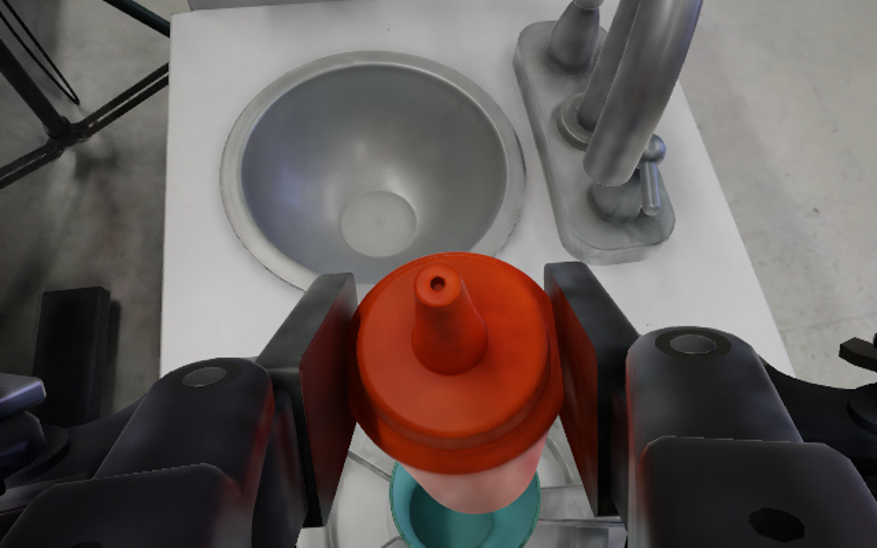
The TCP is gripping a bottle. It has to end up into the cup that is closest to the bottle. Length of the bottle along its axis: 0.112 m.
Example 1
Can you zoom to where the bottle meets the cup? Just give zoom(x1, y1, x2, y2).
zoom(320, 138, 730, 548)
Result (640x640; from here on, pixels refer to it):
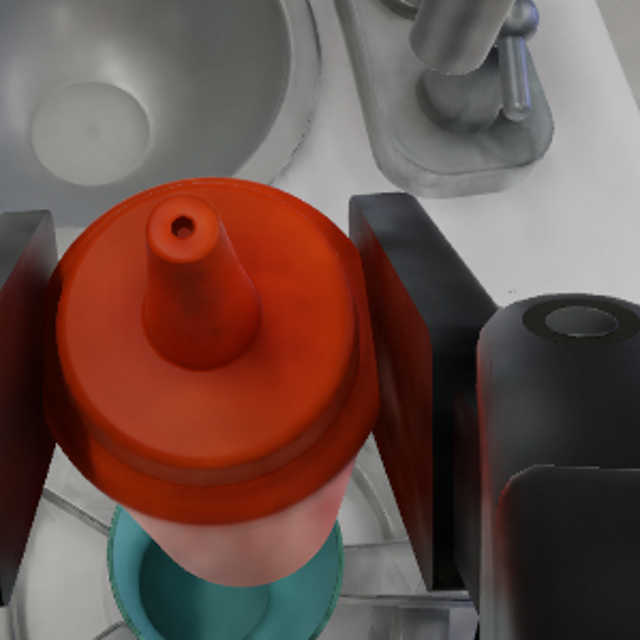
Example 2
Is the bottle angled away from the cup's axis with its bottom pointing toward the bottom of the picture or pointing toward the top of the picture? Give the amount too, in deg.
1 degree up
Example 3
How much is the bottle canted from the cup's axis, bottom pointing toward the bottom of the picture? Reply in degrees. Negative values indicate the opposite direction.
-1
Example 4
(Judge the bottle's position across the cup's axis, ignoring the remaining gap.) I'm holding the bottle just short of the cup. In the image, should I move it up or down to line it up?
down
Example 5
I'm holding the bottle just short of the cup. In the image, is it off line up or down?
up
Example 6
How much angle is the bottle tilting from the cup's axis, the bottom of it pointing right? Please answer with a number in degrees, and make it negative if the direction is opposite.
+8
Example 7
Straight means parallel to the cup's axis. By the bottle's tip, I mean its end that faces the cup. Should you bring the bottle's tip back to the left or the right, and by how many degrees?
The left, 8°
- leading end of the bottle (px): [240, 480]
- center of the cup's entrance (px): [226, 550]
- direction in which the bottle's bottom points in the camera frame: [0.09, 0.41, 0.91]
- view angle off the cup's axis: 9 degrees
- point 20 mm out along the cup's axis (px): [236, 537]
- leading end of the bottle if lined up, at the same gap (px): [246, 523]
